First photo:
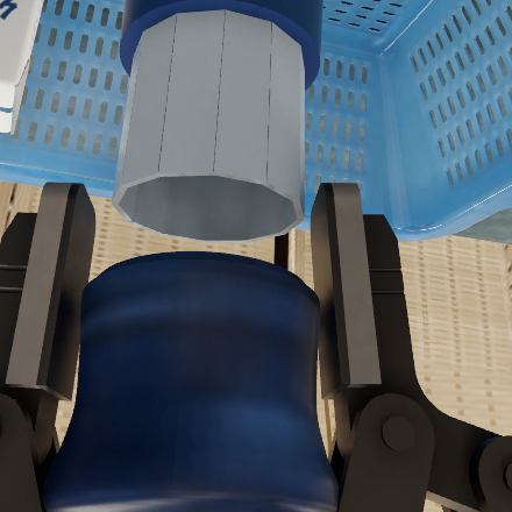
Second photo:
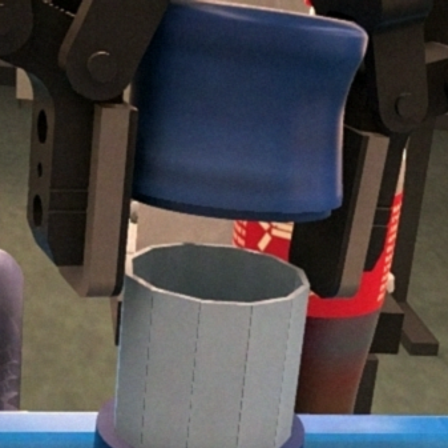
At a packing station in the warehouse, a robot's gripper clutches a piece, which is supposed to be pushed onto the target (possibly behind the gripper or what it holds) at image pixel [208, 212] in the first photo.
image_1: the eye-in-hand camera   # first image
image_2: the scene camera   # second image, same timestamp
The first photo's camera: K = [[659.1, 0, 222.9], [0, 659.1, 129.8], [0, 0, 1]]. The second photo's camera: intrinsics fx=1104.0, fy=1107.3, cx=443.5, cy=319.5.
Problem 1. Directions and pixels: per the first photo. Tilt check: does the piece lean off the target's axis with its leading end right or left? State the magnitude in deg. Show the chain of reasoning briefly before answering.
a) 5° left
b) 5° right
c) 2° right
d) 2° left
Leading end at (201, 294)
30 mm back along its center line: (193, 467)
If it were straight, that would be at (188, 468)
The difference has a component of 5.0 px right
At about 5.87 px/mm, that's 5.0 / 5.87 = 0.9 mm
Its back end leans asin(0.9 / 30) = 2° that way, so its leading end points left
Answer: d
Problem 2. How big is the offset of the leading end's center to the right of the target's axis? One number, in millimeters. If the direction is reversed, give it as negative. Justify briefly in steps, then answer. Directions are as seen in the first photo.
Leading end at (201, 294), target at (208, 212)
Gap along the axis ≈ 16.0 mm
Pushed straight on, it lands at (207, 216)
Its miss has a component of 0.1 px left
Scale that way ≈ 4.91 px/mm
Offset = 0.1 / 4.91 = 0.0 mm
Answer: 0.0
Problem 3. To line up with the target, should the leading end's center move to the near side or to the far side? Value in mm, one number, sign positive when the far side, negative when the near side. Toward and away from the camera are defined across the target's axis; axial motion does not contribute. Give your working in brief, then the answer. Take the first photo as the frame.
The first photo: leading end at (201, 294), target at (208, 212)
The second photo: leading end at (230, 201), target at (218, 271)
Let g be the gap along the axis, d the offset away from the first photo's camera, and s the offset to the right in the first photo
s ≈ 0.0 mm
In the first photo it looks 15.9 mm out along the axis: 0.93 g + 0.36 d = 15.9
In the second photo it looks 14.3 mm out along the axis: 0.95 g - 0.3 d + 0.13 s = 14.3
Solving: g = 16.0 mm, d = 2.9 mm
Answer: -2.9
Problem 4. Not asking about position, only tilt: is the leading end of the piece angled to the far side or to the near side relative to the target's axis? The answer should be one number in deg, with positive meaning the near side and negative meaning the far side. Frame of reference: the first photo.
-6
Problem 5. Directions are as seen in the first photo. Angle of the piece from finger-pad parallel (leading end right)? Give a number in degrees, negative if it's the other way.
1
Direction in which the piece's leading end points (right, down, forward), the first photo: [0.03, -0.83, 0.56]
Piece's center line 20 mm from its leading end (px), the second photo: (238, 103)
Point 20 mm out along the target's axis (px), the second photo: (227, 179)
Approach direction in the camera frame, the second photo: [-0.16, 0.93, 0.34]
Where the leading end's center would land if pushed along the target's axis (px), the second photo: (222, 275)
